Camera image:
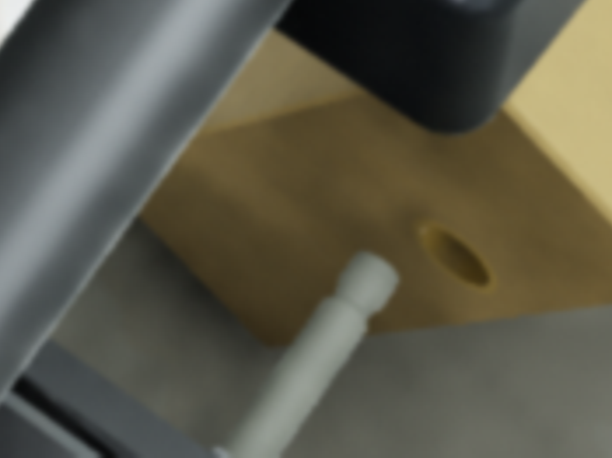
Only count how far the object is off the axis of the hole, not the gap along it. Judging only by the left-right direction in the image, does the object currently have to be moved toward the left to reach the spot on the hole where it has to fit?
No
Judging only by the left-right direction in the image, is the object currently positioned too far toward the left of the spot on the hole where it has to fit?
Yes
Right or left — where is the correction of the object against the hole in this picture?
Right
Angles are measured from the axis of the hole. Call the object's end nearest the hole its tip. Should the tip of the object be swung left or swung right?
It should be swung right.
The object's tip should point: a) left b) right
b
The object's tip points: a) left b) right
a
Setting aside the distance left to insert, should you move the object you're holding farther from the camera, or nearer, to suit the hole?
Farther
